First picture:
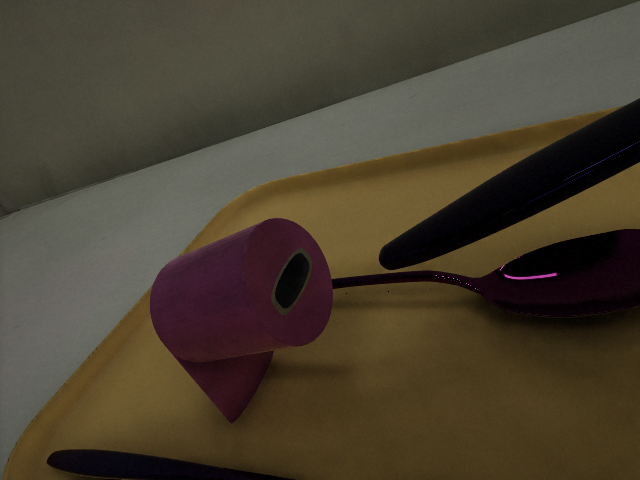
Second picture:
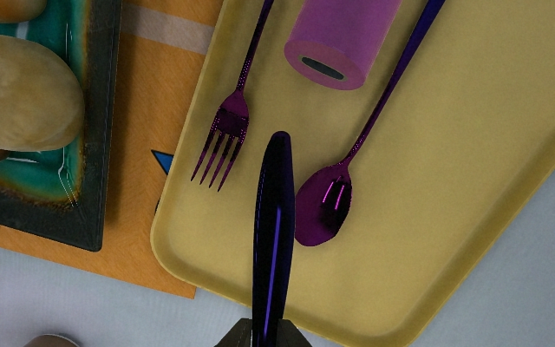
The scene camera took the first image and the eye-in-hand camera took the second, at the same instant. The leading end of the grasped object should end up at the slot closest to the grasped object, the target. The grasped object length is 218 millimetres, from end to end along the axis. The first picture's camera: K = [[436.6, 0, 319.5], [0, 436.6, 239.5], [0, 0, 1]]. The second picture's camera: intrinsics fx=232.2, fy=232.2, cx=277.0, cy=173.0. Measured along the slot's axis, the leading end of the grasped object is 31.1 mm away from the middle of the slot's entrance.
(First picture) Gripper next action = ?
Tilt the grasped object's tail end 11.3° down in the image and 16.4° towards the camera, pivoting on its leading end. Shift the grasped object 1.7 mm up in the image and 5.0 mm away from the camera. Then slide it straight in.
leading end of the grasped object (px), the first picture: (379, 262)
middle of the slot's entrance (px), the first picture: (293, 279)
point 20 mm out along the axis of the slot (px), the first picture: (350, 263)
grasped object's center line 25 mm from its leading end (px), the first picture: (481, 209)
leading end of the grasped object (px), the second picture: (281, 130)
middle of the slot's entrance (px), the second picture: (322, 68)
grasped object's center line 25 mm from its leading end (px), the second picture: (277, 188)
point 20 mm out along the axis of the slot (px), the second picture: (303, 112)
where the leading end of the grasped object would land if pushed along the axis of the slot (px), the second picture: (312, 62)
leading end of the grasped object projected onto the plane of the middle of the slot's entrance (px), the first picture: (283, 288)
